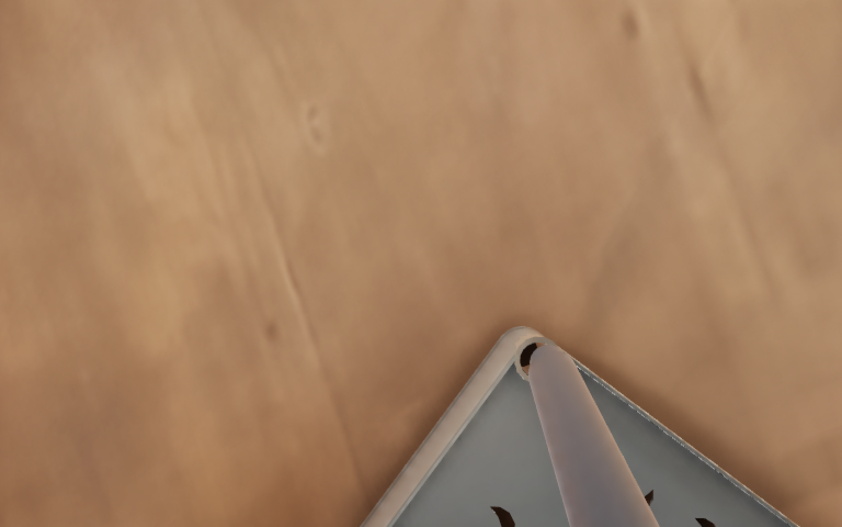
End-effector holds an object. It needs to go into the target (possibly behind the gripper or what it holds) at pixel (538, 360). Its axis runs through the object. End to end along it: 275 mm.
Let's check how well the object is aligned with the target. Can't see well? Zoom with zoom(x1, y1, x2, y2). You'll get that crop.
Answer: zoom(480, 300, 590, 410)
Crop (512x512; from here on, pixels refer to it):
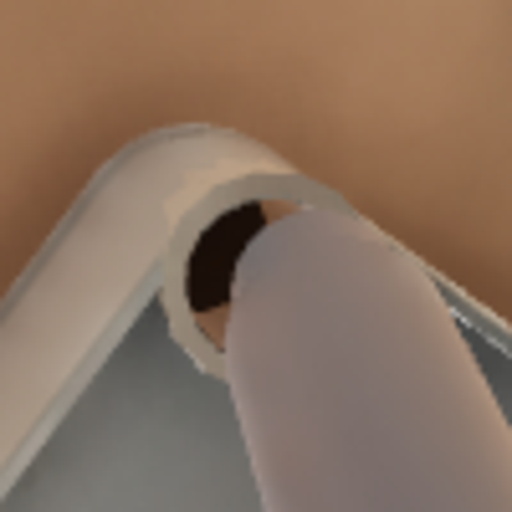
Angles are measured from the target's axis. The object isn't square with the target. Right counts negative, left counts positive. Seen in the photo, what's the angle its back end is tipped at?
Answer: 2°
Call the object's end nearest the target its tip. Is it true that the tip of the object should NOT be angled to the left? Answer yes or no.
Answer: no
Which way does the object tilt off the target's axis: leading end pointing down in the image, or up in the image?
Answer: up
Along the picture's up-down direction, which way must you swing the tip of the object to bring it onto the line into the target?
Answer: Downward
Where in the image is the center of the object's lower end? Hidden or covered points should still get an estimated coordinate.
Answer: (317, 293)
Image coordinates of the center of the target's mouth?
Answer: (272, 282)
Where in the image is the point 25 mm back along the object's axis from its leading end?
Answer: (348, 371)
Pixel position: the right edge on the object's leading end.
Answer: (403, 294)
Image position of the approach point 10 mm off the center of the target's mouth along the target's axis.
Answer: (288, 291)
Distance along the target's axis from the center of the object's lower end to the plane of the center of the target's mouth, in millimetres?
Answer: Unclear from nearly end-on: probably 0 to 17 mm. A side view would settle it.
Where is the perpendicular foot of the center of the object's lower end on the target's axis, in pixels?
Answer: (282, 288)
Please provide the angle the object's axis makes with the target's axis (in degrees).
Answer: 8
